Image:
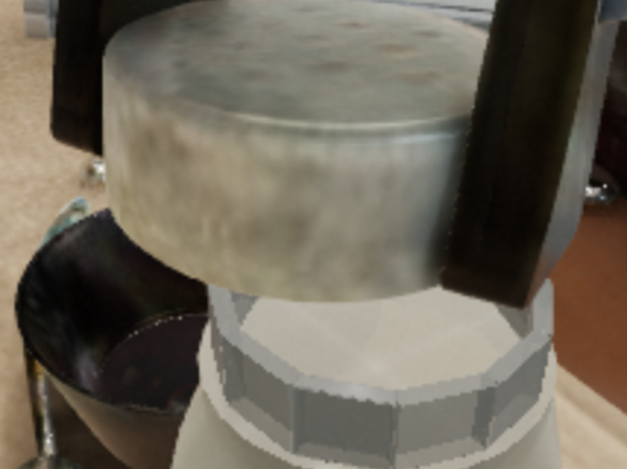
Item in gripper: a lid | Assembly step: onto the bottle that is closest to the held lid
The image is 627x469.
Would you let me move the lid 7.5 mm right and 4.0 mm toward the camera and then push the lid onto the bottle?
Yes. It's already straight, so go ahead.
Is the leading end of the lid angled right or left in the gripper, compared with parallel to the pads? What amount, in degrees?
0 degrees
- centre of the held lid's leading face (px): [311, 193]
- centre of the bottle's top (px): [382, 283]
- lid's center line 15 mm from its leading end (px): [321, 50]
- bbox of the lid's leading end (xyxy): [106, 118, 514, 310]
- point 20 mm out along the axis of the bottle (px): [395, 101]
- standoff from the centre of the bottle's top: 7.9 mm
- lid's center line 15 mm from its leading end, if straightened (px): [316, 51]
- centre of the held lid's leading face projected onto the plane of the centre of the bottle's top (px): [310, 258]
